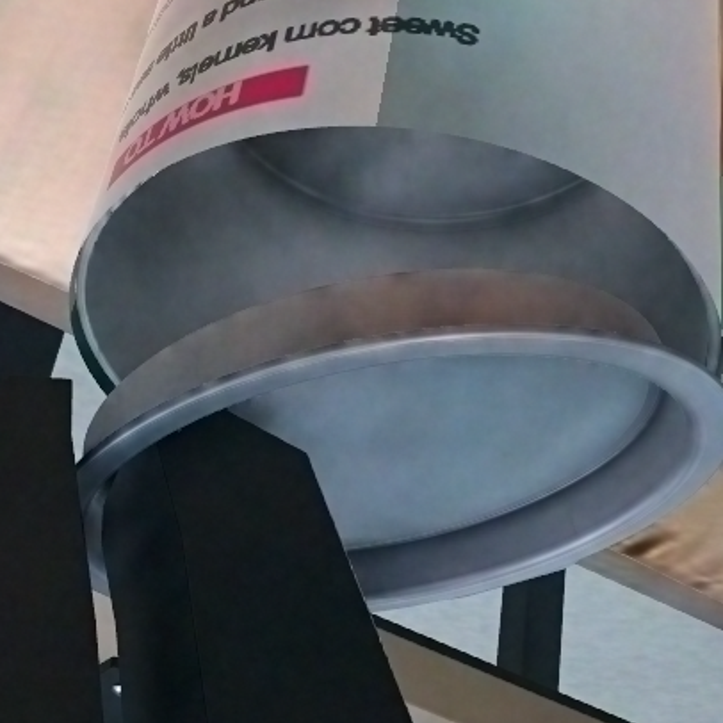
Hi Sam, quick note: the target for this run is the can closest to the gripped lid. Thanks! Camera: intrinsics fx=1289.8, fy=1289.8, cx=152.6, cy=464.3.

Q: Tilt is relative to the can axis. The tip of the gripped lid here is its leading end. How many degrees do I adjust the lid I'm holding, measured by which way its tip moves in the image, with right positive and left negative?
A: 17°
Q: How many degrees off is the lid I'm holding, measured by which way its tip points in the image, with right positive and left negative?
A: -17°
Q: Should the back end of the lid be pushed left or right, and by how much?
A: Left, 17°
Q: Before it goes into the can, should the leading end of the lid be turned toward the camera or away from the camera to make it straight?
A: away
